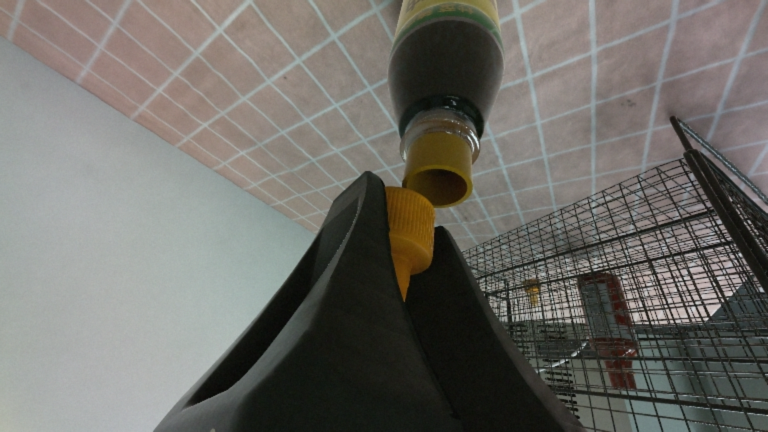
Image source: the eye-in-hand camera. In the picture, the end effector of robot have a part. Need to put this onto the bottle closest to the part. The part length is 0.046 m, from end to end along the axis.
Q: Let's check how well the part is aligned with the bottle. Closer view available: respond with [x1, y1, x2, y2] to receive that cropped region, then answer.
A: [290, 120, 500, 330]
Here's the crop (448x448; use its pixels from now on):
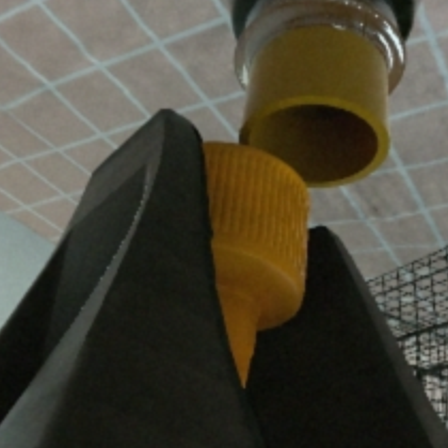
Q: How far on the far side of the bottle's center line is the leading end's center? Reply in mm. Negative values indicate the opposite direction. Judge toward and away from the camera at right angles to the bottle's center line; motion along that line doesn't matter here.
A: 9.5
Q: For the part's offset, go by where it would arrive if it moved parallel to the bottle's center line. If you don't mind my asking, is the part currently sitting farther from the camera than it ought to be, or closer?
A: farther
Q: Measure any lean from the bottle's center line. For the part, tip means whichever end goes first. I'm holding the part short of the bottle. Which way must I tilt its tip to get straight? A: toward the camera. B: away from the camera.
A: A
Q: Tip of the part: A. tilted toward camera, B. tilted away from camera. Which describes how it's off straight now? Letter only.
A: B
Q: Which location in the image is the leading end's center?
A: (223, 199)
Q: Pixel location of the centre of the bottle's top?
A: (312, 147)
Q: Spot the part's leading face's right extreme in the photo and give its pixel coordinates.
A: (310, 207)
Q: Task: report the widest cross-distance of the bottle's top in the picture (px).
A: 151 px
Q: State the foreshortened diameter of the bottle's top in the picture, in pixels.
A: 92 px
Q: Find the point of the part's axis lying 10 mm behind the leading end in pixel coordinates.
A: (216, 245)
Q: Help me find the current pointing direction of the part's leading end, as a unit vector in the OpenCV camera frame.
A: [0.13, -0.79, 0.60]
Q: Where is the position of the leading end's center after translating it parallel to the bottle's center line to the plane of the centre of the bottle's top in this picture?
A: (227, 170)
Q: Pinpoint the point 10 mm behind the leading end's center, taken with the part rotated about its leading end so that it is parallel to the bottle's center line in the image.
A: (215, 248)
